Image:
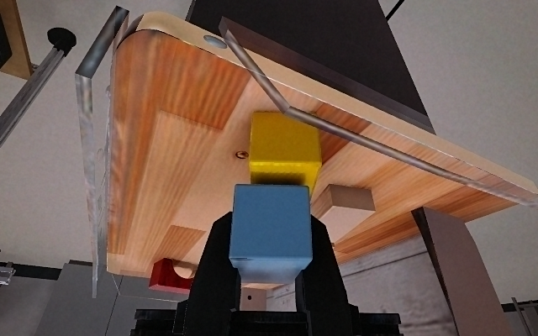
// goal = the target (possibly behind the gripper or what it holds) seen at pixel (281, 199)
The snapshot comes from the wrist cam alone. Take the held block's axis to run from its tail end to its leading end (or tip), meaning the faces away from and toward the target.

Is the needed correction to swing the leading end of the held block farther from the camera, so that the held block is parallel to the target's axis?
yes
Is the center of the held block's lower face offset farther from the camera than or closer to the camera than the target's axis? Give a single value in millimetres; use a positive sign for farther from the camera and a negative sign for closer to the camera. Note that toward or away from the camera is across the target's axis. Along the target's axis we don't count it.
5.1
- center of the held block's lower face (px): [269, 211]
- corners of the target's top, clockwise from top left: [248, 162], [323, 164], [304, 224], [252, 223]
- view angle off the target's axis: 63°
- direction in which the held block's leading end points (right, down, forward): [0.01, -0.87, 0.50]
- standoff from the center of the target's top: 3.8 mm
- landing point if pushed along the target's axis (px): [269, 204]
